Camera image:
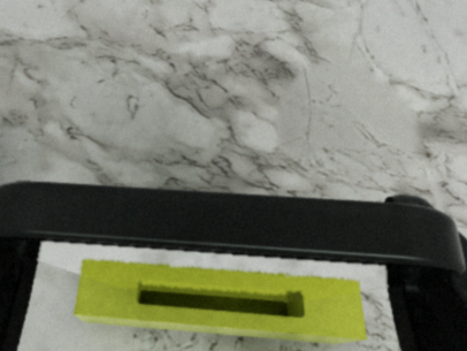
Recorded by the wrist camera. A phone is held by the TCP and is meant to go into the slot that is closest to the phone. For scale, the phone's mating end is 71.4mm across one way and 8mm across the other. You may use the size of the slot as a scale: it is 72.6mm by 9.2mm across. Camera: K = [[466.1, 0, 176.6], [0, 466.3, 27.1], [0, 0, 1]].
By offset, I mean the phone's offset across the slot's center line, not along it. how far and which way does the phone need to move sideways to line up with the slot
7.7 mm right
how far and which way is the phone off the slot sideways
7.7 mm left
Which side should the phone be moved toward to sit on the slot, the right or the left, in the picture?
right
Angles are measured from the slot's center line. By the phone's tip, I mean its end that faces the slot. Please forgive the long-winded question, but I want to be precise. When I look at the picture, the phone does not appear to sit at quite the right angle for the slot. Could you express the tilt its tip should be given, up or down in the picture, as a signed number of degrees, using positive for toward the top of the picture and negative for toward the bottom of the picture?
-4.2°
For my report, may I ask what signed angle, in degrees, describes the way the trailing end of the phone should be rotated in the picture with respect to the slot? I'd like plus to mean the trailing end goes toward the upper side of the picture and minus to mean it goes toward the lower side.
+4.2°
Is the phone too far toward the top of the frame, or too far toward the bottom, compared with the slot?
Too far toward the top
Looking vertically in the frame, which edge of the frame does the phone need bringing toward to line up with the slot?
The bottom edge
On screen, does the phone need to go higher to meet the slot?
No
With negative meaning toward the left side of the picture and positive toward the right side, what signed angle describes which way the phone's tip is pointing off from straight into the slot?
+5.2°
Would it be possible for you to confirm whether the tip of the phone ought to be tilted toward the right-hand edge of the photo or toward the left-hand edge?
It ought to be tilted toward the left-hand edge.
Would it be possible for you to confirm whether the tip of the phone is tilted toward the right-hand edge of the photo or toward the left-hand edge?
It is tilted toward the right-hand edge.
